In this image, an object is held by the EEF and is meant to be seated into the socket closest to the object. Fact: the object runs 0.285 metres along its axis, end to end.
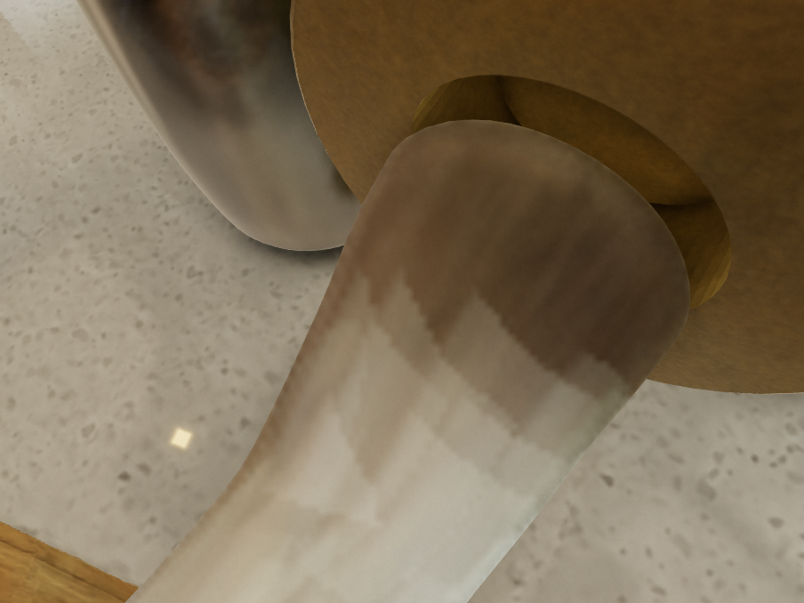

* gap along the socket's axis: 0.38 cm
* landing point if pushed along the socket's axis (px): (552, 204)

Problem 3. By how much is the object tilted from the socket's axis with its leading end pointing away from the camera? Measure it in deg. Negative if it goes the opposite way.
0

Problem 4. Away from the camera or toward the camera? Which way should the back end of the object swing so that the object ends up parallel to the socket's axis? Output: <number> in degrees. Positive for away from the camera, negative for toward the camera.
0
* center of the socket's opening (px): (552, 213)
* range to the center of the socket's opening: 8.9 cm
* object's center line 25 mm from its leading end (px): (451, 363)

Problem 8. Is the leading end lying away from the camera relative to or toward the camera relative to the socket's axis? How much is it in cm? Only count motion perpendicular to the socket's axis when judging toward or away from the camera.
0.18 cm toward
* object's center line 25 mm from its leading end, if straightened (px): (451, 362)
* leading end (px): (540, 224)
